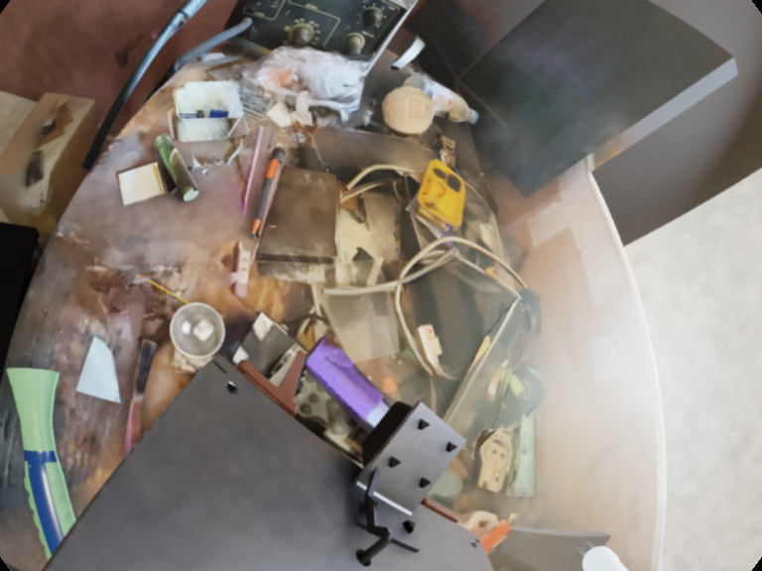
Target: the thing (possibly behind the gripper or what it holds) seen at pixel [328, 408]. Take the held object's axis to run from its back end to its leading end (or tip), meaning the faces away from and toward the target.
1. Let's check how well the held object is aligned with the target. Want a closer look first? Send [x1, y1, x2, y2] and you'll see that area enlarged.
[180, 250, 490, 560]
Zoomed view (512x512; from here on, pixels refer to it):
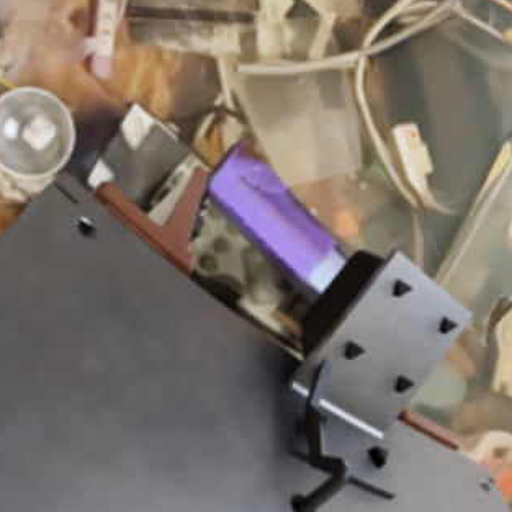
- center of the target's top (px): (244, 262)
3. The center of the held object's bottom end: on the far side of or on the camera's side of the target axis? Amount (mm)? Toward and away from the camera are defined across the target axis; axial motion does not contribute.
far side, 3.9 mm
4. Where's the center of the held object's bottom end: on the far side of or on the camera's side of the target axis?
far side
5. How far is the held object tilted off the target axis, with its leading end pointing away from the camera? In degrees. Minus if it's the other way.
-6
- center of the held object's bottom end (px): (275, 231)
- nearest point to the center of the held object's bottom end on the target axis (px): (271, 259)
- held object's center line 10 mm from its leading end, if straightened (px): (288, 228)
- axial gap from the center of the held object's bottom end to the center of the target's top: 24.2 mm
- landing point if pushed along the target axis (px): (248, 236)
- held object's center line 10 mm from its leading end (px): (290, 227)
